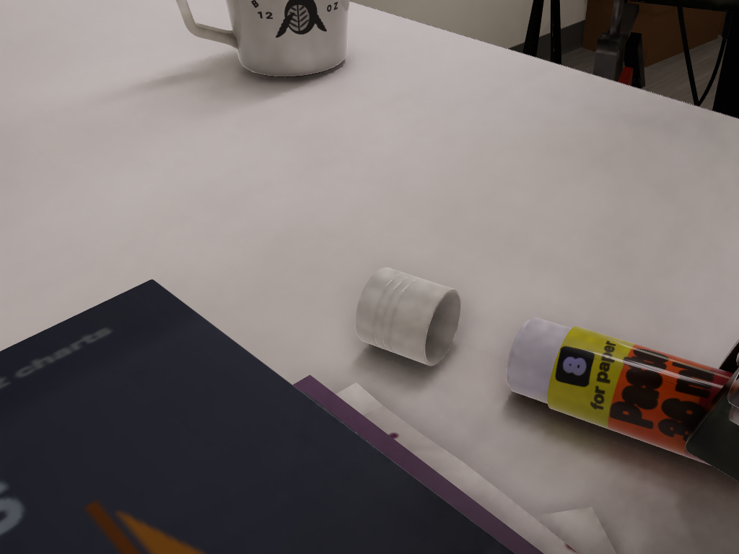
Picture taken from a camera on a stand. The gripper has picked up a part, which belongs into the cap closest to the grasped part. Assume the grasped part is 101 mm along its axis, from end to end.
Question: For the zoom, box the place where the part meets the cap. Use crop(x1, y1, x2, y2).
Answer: crop(299, 114, 739, 554)
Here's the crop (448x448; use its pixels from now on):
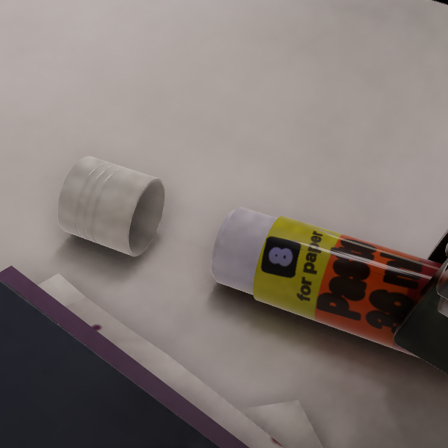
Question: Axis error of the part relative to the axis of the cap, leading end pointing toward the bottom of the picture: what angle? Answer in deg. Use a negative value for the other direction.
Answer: +1
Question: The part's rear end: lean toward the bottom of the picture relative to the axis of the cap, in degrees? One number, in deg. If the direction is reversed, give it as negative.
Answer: -1
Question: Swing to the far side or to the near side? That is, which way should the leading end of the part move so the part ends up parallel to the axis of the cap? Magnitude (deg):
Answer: 0°
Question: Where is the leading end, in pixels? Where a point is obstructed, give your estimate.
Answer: [224, 243]
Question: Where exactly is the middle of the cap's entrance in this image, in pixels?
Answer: [147, 217]
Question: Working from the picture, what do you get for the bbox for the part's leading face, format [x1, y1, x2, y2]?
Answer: [209, 208, 238, 277]
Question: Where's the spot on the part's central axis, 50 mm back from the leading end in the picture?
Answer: [373, 292]
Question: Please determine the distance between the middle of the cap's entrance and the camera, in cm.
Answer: 29.3 cm
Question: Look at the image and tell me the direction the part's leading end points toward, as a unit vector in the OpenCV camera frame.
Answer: [-0.85, -0.26, 0.45]
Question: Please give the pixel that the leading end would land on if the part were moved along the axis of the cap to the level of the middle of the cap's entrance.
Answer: [150, 217]
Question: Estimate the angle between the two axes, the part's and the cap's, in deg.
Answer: 1°
